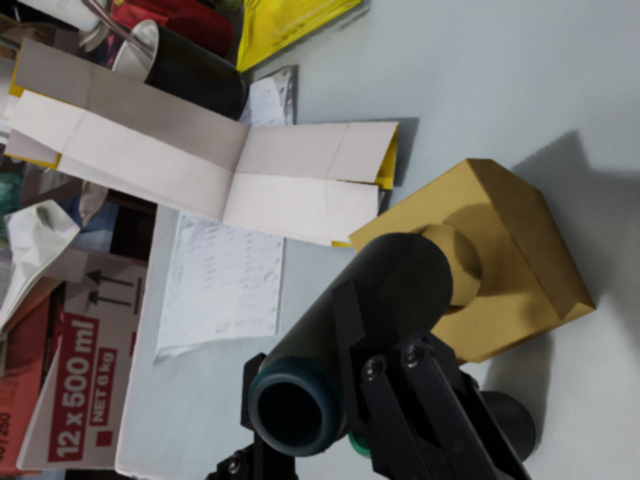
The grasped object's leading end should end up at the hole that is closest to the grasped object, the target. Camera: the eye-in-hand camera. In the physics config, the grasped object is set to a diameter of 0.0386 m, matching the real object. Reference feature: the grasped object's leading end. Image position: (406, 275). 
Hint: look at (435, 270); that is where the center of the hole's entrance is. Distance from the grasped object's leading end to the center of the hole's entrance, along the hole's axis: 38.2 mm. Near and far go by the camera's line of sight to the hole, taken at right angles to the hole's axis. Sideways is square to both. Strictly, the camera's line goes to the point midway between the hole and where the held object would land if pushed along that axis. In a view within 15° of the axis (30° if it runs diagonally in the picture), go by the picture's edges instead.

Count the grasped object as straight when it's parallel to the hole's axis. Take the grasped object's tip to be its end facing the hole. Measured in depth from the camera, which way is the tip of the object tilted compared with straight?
Away from the camera
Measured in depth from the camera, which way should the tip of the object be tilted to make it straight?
Toward the camera
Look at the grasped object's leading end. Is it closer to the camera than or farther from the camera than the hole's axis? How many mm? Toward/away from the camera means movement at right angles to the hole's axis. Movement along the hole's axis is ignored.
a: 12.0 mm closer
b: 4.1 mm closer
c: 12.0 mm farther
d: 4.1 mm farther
b
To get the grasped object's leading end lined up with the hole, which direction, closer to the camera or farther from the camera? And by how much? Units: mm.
farther, 4.1 mm
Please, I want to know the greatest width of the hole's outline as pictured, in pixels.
94 px
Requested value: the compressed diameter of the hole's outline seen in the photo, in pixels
86 px
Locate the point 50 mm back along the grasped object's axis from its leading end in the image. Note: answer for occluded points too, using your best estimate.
(367, 322)
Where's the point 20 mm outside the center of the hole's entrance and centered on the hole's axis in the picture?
(418, 277)
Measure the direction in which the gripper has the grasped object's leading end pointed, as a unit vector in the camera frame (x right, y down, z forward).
[0.38, -0.23, 0.90]
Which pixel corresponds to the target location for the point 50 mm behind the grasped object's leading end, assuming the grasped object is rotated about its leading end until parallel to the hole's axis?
(342, 300)
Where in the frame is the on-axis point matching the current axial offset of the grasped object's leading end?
(400, 284)
